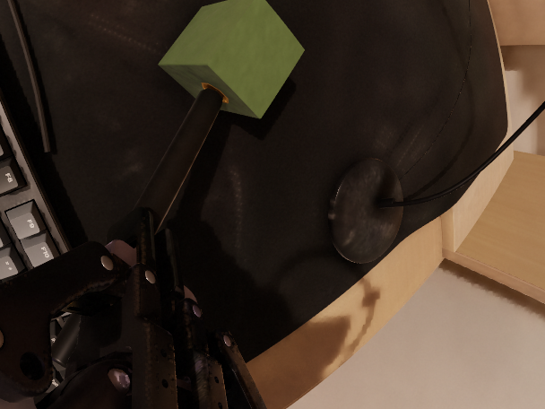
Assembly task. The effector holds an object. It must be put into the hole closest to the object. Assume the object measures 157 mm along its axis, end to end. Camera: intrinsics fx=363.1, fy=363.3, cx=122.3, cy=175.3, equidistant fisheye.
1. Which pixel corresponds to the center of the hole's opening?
(215, 93)

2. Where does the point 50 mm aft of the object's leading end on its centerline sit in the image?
(176, 164)

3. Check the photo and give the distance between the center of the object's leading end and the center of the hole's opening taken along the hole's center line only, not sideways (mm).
4 mm

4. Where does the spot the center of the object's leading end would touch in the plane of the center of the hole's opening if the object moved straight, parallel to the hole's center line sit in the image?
(215, 91)

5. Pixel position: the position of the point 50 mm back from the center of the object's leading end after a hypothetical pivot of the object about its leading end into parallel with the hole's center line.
(160, 167)

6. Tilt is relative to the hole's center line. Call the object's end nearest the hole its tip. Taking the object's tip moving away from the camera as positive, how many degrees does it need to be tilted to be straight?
-26°

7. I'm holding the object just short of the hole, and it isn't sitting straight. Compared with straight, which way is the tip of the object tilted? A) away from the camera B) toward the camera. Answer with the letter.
A

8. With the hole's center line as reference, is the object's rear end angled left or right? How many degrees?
Right, 6°

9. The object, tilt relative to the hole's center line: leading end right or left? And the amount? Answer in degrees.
Left, 6°
